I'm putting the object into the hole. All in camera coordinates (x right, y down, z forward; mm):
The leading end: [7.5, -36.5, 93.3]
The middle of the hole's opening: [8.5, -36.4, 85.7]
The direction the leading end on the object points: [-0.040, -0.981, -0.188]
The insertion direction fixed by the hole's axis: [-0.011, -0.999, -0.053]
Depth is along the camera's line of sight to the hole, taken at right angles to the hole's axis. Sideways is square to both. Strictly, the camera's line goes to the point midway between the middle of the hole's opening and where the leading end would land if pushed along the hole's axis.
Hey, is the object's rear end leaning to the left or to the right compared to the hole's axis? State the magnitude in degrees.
right, 1°
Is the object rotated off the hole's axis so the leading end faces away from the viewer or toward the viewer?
toward
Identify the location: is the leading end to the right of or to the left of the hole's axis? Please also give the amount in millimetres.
left, 2 mm
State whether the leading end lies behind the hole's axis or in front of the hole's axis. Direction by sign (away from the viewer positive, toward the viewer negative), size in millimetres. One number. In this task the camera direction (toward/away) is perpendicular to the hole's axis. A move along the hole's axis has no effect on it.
7
